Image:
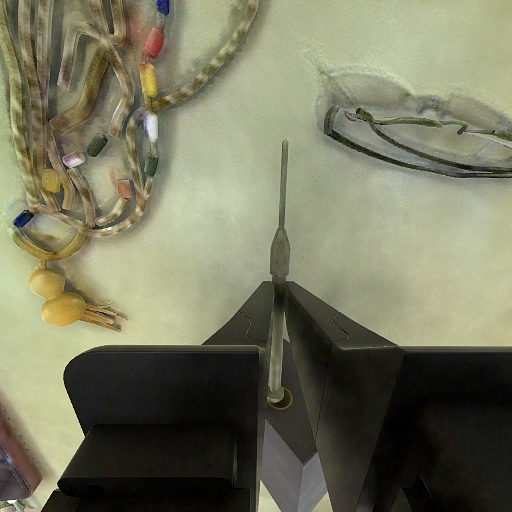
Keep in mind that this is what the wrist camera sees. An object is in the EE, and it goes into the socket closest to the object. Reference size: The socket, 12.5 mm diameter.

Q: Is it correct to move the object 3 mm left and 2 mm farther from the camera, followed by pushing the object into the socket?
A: Not yet. That move goes the wrong way. Move the object 3 mm right and 2 mm farther from the camera. Then slide it straight in.
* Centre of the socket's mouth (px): [279, 397]
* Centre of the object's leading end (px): [273, 395]
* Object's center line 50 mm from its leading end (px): [277, 313]
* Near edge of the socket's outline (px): [278, 407]
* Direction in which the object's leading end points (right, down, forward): [-0.01, 0.95, 0.32]
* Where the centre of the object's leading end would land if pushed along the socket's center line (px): [273, 398]
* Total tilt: 1°
